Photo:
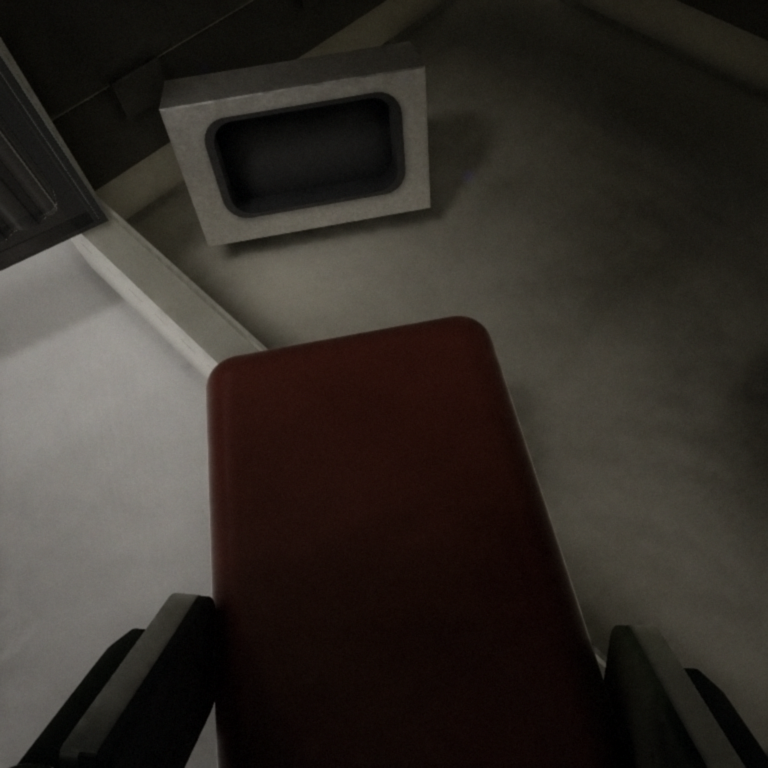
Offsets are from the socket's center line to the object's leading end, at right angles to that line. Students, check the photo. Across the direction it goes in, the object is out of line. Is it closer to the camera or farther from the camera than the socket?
Closer
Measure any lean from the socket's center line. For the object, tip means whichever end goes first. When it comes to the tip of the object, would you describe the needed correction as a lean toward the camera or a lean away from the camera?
Away
